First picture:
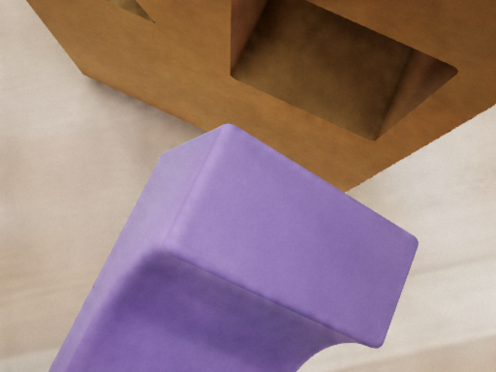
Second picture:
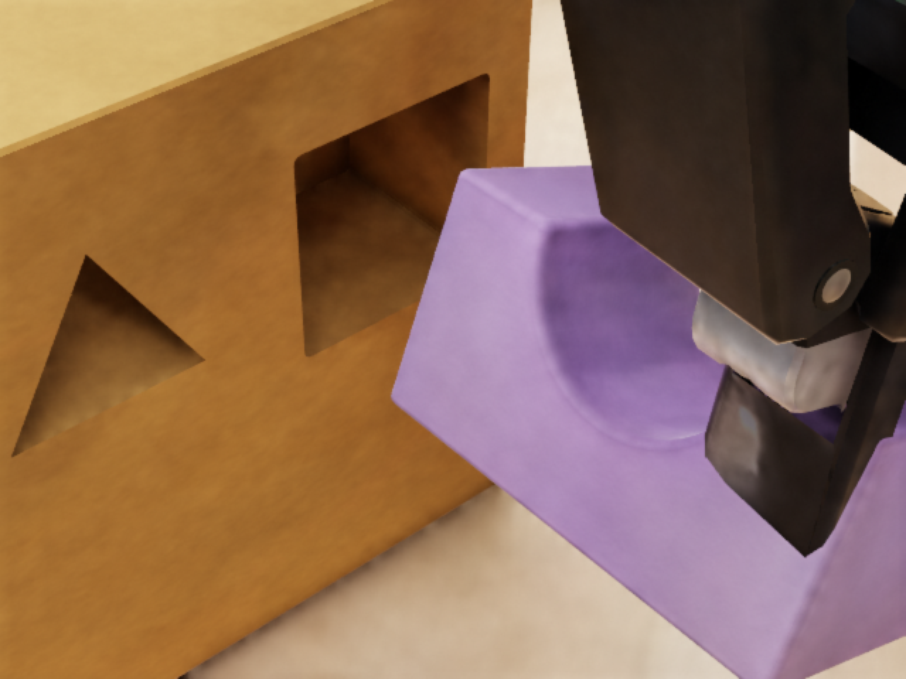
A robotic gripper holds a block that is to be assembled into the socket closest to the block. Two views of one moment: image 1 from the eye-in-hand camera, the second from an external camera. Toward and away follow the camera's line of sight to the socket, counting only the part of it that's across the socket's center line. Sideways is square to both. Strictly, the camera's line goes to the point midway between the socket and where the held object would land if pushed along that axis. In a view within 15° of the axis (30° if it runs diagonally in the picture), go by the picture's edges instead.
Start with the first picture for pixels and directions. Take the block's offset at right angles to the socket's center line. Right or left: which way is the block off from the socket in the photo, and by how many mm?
Right, 2 mm
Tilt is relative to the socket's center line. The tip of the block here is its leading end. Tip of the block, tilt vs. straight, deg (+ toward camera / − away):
-2°
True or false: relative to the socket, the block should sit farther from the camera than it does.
True
